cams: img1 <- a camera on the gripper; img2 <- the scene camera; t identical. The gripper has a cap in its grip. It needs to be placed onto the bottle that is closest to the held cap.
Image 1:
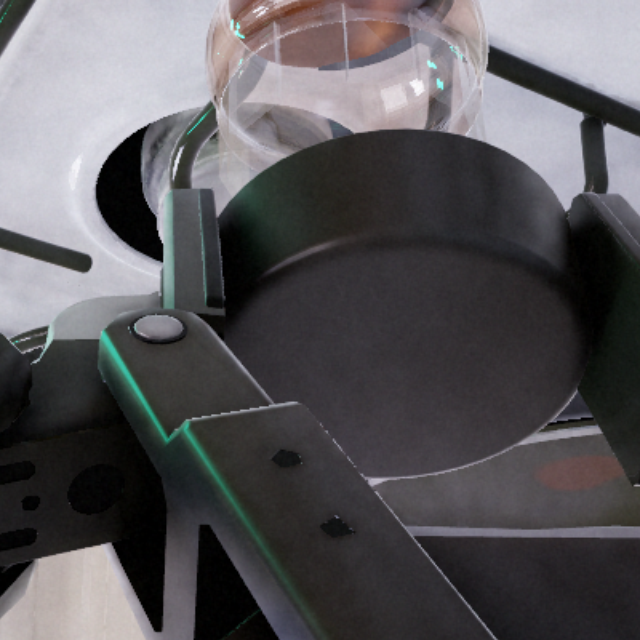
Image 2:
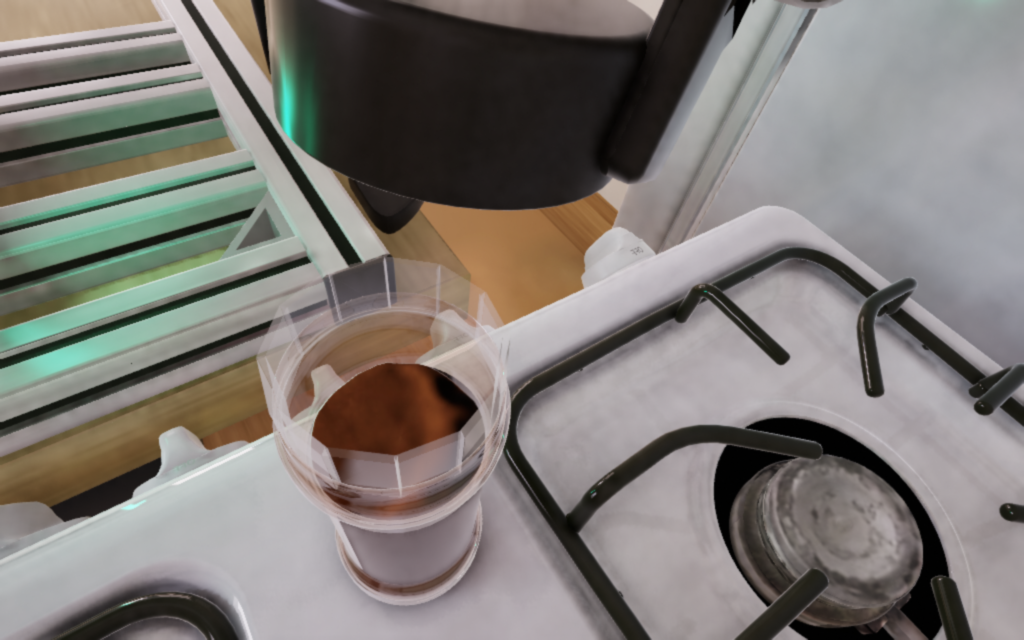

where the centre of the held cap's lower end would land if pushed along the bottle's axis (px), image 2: [450, 273]
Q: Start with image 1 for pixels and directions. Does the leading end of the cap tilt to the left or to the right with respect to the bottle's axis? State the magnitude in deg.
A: 1 deg left
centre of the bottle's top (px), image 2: [389, 345]
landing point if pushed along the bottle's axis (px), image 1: [367, 81]
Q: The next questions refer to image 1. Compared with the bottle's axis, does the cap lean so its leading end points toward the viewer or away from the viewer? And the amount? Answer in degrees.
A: 11 deg away
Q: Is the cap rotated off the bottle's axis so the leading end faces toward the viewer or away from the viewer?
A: away
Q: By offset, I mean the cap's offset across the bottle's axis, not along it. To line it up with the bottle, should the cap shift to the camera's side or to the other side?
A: the other side
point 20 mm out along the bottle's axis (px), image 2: [380, 269]
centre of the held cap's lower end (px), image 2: [456, 122]
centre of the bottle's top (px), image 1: [351, 165]
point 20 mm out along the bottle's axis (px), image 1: [358, 266]
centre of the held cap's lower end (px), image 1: [382, 268]
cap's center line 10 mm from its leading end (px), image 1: [388, 322]
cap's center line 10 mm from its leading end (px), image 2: [465, 51]
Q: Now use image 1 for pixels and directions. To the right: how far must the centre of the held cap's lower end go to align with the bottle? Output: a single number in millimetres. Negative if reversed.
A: -4
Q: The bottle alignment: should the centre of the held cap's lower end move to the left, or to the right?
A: left
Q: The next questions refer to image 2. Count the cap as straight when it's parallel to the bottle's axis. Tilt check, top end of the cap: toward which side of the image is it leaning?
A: Right
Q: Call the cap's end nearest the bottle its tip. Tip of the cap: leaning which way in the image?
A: Left
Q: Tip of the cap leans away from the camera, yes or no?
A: No
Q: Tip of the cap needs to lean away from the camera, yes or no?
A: Yes
